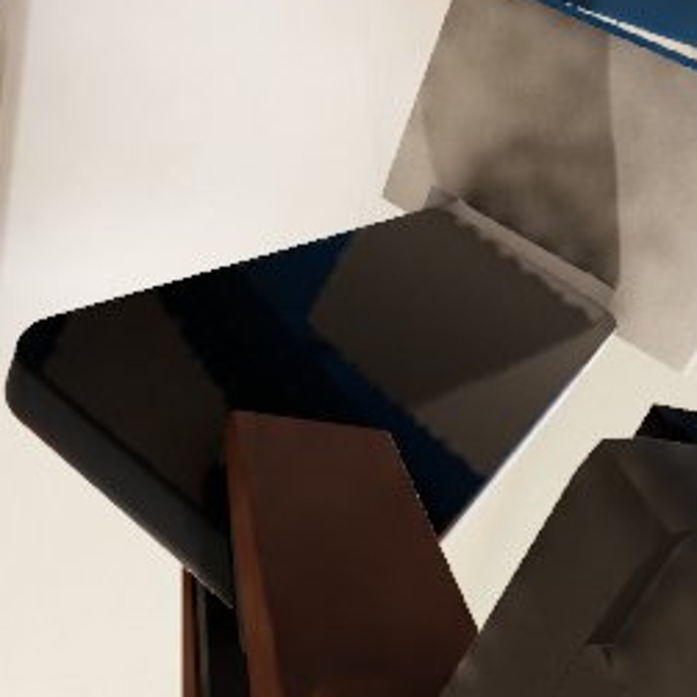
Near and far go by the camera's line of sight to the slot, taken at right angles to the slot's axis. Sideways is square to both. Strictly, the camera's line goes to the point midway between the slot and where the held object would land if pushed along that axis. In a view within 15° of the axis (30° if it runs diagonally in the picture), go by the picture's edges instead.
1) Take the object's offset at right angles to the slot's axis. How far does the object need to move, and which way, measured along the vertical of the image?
8.7 mm toward the top

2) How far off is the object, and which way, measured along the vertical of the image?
8.7 mm toward the bottom

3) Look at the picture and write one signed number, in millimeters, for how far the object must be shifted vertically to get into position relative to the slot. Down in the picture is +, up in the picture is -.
-8.7 mm

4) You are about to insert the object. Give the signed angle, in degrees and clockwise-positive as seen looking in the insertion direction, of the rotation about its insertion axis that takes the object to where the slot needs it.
-3.5°

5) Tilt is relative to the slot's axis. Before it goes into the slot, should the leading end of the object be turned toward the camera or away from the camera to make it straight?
toward

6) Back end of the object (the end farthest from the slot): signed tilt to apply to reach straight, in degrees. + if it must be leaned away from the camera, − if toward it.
4.4°

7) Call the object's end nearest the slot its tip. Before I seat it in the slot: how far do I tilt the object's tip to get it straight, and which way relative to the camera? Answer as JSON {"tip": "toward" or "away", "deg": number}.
{"tip": "toward", "deg": 4.4}
